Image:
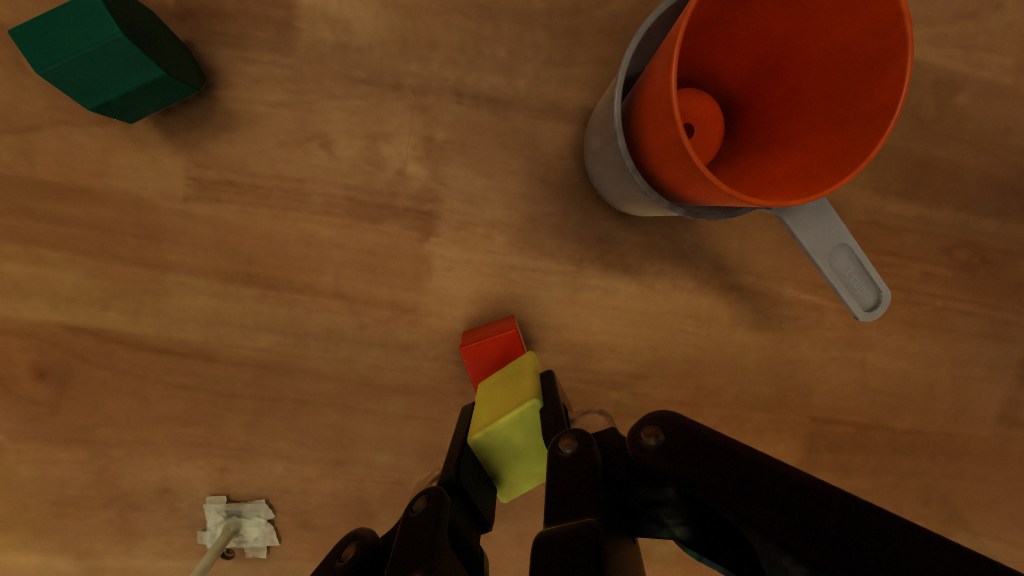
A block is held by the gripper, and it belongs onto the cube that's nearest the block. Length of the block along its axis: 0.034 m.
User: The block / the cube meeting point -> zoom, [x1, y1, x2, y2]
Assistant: [390, 220, 640, 470]
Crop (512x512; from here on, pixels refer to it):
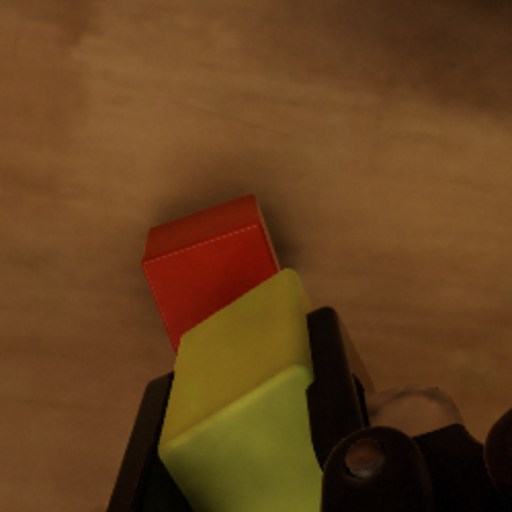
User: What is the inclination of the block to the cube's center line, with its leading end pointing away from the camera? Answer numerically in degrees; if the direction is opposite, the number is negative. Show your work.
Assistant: If it were straight, the block would be seen about 29° from end-on
It's seen about 33° from end-on
Its rear end leans 33 - 29 = 4° away from the camera, so its leading end points toward the camera
Final answer: -4
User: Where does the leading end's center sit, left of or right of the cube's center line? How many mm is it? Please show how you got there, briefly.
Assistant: Leading end at (264, 354), cube at (220, 297)
Gap along the axis ≈ 30.8 mm
Pushed straight on, it lands at (252, 294)
Its miss has a component of 32.3 px right
Scale that way ≈ 3.86 px/mm
Offset = 32.3 / 3.86 = 8.4 mm
Final answer: 8.4 mm right
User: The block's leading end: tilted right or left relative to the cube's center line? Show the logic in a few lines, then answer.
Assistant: Leading end at (264, 354)
30 mm back along its center line: (265, 460)
If it were straight, that would be at (281, 447)
The difference has a component of 18.0 px left
At about 6.12 px/mm, that's 18.0 / 6.12 = 2.9 mm
Its rear end leans asin(2.9 / 30) = 6° that way, so its leading end points right
Final answer: right
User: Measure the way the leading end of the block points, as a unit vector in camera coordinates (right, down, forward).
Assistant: [0.01, -0.24, 0.97]
